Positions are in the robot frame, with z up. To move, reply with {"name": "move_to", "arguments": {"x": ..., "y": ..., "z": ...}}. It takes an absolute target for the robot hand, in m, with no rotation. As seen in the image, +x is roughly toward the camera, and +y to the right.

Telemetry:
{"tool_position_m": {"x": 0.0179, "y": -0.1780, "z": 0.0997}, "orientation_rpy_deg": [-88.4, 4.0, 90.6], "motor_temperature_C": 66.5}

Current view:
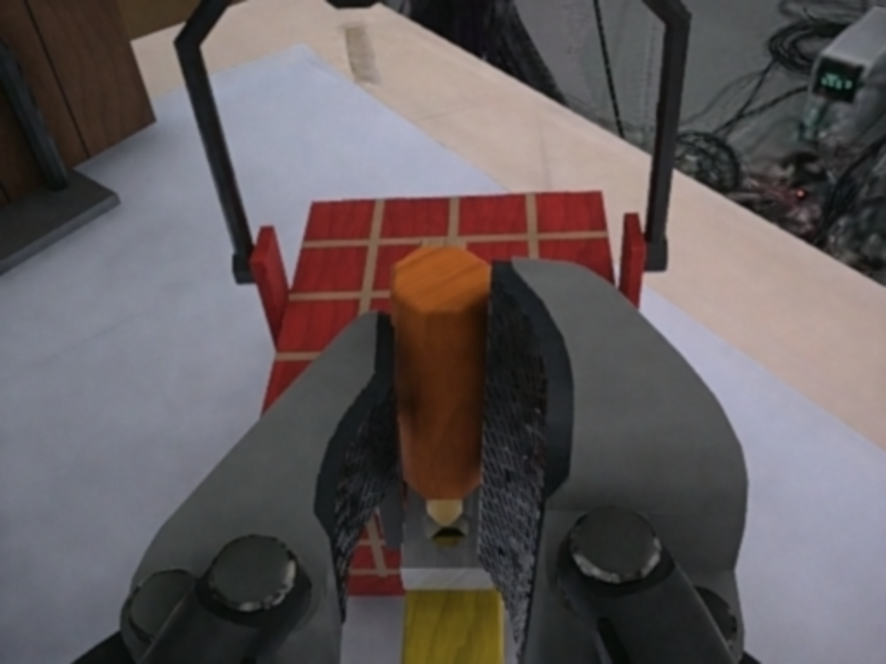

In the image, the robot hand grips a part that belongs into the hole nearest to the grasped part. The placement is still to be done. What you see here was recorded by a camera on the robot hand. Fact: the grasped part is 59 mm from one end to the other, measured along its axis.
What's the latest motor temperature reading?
66.5 C
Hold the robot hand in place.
{"name": "move_to", "arguments": {"x": 0.0179, "y": -0.1780, "z": 0.0997}}
